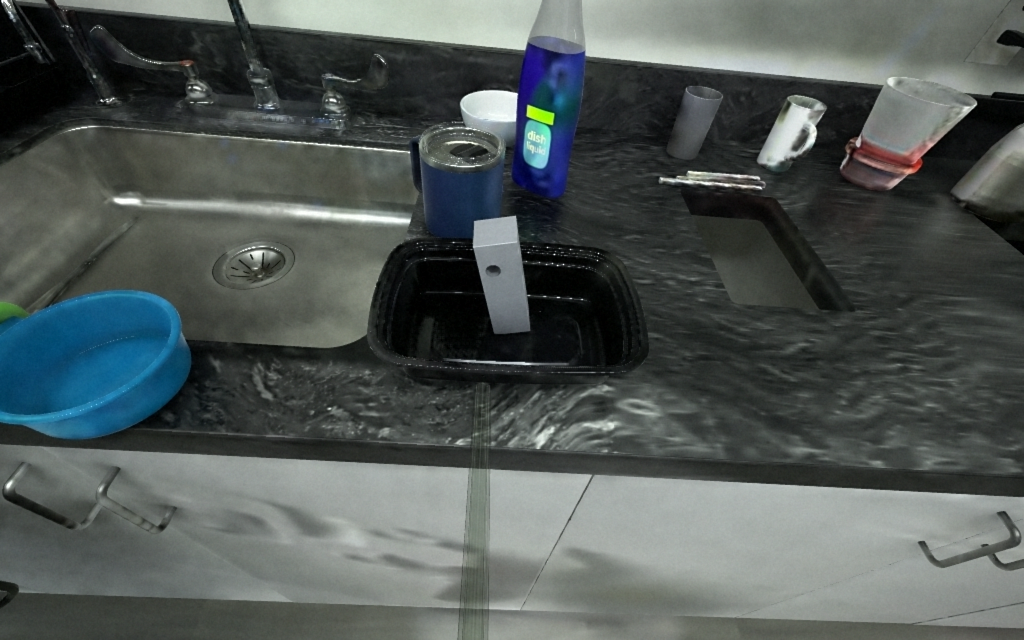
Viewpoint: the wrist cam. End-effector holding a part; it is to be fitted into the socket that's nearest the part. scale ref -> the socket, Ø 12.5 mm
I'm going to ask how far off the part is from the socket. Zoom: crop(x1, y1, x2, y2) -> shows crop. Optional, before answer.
crop(310, 230, 620, 540)
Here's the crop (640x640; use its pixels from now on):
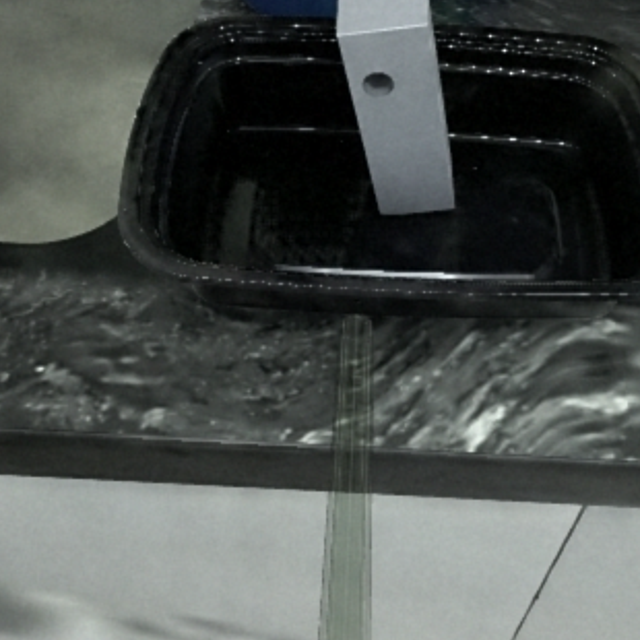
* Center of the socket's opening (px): (377, 84)
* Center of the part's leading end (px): (356, 327)
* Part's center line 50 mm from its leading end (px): (351, 450)
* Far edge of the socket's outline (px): (377, 96)
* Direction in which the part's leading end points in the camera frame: [-0.04, -0.47, 0.88]
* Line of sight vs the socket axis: 41°
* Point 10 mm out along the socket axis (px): (377, 102)
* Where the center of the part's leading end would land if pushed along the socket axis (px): (361, 80)
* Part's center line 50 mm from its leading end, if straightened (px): (353, 489)
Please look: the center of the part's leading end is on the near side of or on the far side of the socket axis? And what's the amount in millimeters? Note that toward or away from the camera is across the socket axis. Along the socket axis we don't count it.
Near side, 2.3 mm
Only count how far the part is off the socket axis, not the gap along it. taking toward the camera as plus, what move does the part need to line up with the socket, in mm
-2.3 mm
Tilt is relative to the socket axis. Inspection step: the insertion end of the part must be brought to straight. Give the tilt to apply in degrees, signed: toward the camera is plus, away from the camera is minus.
19°
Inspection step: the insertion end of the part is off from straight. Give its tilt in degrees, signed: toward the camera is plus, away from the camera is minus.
-19°
